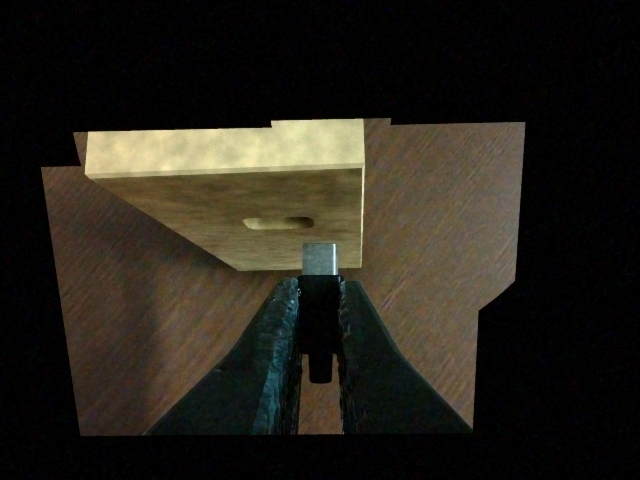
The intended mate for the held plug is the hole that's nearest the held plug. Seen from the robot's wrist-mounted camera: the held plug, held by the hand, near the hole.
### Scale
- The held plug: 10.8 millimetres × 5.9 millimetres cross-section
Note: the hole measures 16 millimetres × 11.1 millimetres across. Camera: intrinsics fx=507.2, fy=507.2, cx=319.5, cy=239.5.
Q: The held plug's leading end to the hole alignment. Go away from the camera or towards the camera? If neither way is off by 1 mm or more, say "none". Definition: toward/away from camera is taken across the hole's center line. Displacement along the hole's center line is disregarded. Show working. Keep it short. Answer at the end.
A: Leading end at (319,243), hole at (279,223)
Gap along the axis ≈ 4.3 mm
Pushed straight in, it lands at (319,225)
Its miss has a component of 2.3 px away from the camera
Scale that way ≈ 1.01 px/mm
Offset = 2.3 / 1.01 = 2.3 mm
So: Towards
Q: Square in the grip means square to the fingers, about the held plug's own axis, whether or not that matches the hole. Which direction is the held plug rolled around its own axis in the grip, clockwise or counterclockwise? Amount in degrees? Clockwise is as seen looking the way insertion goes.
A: Clockwise, 4°
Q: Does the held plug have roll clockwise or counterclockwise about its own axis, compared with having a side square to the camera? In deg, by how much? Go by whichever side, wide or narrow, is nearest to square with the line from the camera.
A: Clockwise, 3°
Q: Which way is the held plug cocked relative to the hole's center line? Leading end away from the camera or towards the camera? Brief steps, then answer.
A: If it were straight, the held plug would be seen about 79° from end-on
It's seen about 83° from end-on
Its rear end leans 83 - 79 = 4° away from the camera, so its leading end points towards the camera
So: Towards
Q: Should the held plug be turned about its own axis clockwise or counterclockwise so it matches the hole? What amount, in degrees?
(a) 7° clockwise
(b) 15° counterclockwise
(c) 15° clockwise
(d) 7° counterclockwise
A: d
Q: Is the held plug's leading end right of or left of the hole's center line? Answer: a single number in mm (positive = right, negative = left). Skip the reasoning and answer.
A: 9.4
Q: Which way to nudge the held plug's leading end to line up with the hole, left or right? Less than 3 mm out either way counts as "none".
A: Left
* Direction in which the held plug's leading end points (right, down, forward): [-0.01, -0.99, 0.13]
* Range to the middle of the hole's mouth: 11.7 cm
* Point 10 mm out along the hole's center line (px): (279,266)
